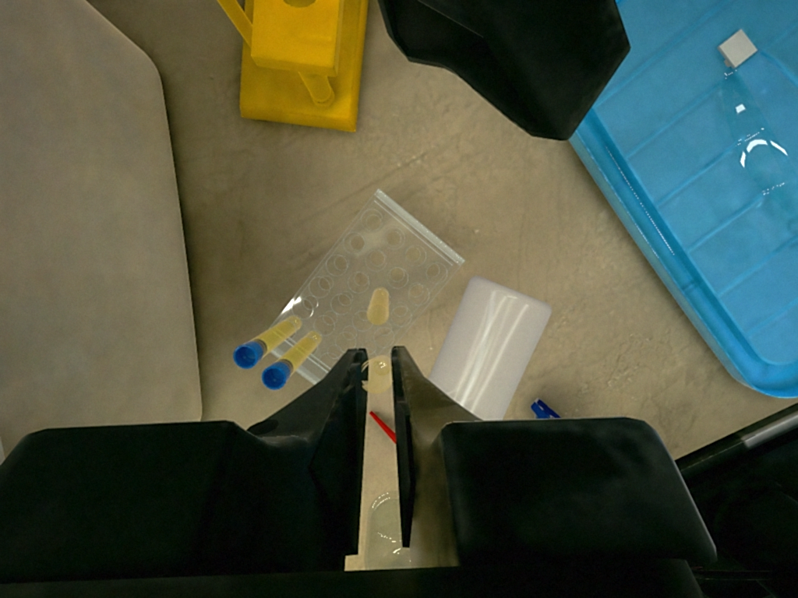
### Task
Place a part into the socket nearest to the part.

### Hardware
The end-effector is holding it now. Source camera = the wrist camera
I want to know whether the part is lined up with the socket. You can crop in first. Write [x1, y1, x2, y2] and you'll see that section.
[290, 280, 430, 420]
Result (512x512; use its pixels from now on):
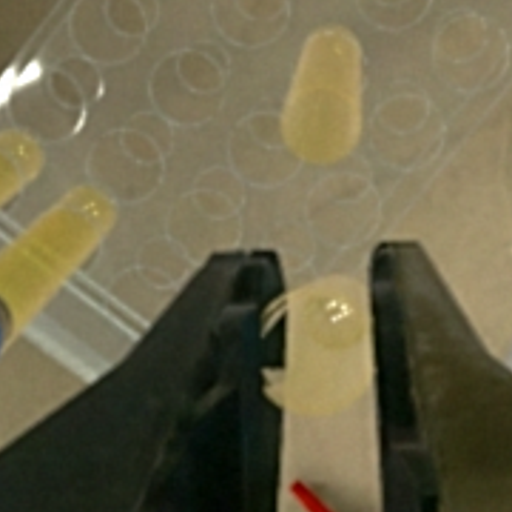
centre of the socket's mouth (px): (343, 210)
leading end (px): (338, 313)
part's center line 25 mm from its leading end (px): (332, 322)
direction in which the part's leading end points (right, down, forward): [-0.01, 0.13, 0.99]
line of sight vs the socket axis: 14°

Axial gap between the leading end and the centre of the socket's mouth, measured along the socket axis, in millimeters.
Can't tell exactly from nearly end-on: roughly 42 to 69 mm. A side view would help.
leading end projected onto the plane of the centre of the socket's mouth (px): (343, 223)

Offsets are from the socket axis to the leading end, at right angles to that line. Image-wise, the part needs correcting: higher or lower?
Higher

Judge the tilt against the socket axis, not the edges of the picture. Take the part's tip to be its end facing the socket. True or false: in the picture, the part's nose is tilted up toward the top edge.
False

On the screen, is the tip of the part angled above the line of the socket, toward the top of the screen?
No
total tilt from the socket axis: 16°
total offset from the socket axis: 2 mm
